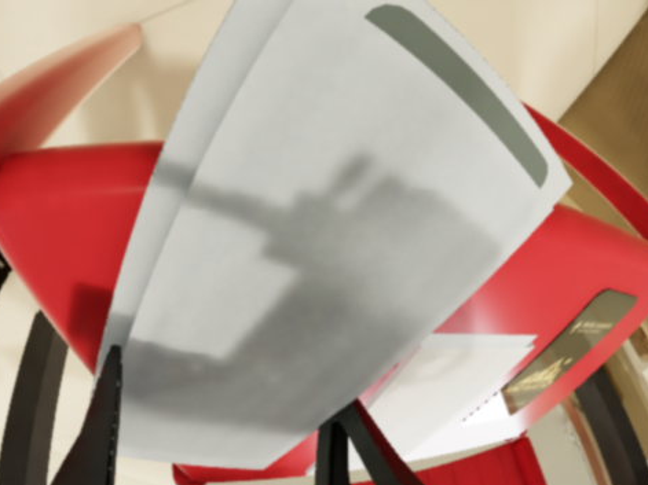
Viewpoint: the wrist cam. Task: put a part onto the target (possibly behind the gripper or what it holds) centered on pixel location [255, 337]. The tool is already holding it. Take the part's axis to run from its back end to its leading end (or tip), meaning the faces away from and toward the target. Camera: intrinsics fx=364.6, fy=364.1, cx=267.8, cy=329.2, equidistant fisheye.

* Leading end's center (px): (281, 351)
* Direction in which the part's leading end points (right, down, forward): [-0.15, -0.75, 0.65]
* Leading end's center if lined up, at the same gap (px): (257, 352)
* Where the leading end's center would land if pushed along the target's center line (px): (278, 336)
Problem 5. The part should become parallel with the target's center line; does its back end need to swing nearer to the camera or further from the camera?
Further
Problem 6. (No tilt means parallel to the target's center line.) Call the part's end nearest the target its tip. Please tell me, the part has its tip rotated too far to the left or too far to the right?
Too far to the left.
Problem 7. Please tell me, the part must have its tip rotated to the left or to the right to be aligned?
To the right.
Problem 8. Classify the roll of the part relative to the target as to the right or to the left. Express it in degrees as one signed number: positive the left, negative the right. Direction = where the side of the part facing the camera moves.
-1
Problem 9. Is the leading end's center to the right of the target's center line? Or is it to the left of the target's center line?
Right
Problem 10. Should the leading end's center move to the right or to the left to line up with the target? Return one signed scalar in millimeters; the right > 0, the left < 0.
-6.6
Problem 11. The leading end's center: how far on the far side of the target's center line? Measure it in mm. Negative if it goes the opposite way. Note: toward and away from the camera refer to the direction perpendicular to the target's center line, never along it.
1.2
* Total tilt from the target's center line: 3°
